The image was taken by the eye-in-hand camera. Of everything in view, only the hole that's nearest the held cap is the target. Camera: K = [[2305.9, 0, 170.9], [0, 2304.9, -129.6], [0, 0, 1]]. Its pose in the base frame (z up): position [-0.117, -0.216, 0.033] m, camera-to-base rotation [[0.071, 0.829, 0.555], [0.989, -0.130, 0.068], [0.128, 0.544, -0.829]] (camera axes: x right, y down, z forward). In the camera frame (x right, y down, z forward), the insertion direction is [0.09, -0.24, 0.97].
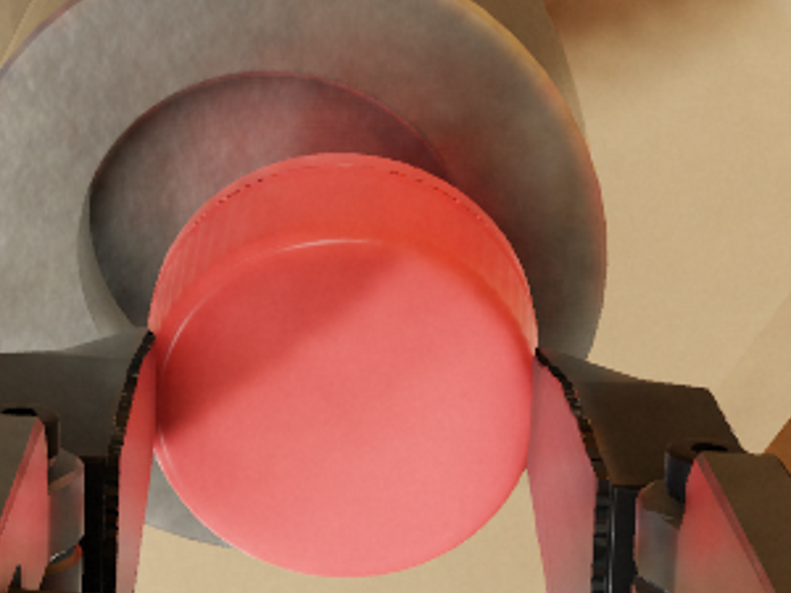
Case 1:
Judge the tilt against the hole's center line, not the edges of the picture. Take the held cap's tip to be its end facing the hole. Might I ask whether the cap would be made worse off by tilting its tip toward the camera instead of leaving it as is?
Yes
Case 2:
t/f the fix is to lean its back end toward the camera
true
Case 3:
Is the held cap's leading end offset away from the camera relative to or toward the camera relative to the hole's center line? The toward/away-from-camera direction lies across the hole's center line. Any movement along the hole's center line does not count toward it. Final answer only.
Away
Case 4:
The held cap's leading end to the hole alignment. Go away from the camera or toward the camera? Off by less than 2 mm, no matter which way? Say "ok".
Toward
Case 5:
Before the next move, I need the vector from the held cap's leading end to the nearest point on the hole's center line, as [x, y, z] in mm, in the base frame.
[-5.1, -6.8, -3.3]
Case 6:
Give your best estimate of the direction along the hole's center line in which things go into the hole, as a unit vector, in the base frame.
[0.35, 0.18, -0.92]
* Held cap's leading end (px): x=341, y=327
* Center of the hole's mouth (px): x=272, y=257
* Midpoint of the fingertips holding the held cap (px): x=339, y=365
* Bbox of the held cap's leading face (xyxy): [152, 151, 533, 495]
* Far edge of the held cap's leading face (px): x=327, y=494
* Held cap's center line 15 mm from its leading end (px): x=340, y=399
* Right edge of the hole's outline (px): x=470, y=275
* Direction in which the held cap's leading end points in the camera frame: [0.08, -0.28, 0.96]
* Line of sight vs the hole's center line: 23 deg
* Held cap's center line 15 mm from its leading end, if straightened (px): x=338, y=393
